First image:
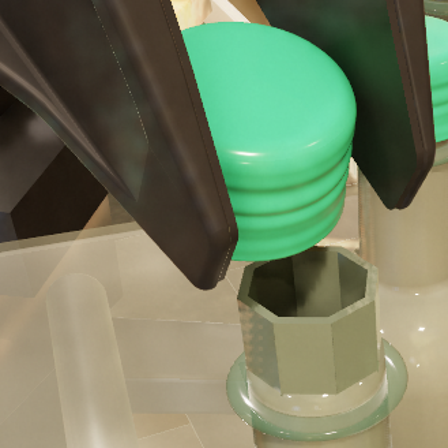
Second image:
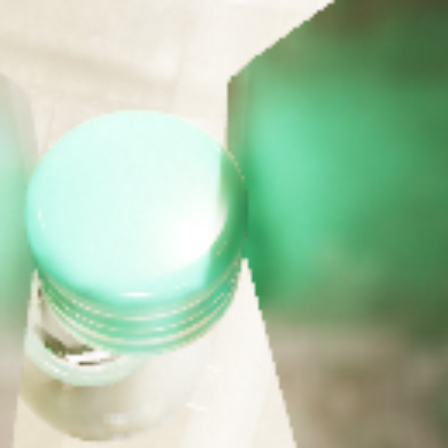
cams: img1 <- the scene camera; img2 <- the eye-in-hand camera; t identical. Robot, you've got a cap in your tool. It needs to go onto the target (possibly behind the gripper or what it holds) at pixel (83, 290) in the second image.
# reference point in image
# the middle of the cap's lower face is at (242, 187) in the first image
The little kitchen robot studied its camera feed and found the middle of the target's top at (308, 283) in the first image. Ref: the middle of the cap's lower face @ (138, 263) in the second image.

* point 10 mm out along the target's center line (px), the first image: (303, 221)
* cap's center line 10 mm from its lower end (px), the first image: (246, 126)
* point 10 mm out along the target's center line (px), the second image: (78, 279)
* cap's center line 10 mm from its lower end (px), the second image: (137, 224)
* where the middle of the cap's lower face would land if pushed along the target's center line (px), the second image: (139, 285)
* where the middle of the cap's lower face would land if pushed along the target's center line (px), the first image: (258, 306)
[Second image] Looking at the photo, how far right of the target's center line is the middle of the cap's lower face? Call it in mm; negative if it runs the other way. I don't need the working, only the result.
8.4
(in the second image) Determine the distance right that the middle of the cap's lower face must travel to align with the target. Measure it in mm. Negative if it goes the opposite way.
-8.4
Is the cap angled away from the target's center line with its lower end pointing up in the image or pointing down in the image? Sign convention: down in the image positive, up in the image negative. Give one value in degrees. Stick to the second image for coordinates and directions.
16
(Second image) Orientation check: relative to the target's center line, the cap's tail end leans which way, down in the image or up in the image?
up
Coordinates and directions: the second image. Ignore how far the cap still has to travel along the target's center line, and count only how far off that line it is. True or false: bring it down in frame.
True
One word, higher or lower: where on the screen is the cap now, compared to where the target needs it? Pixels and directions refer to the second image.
higher
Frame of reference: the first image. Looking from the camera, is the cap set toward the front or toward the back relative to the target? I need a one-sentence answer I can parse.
It is set toward the front.
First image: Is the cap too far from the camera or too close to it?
Too close to the camera, by 4.4 mm.
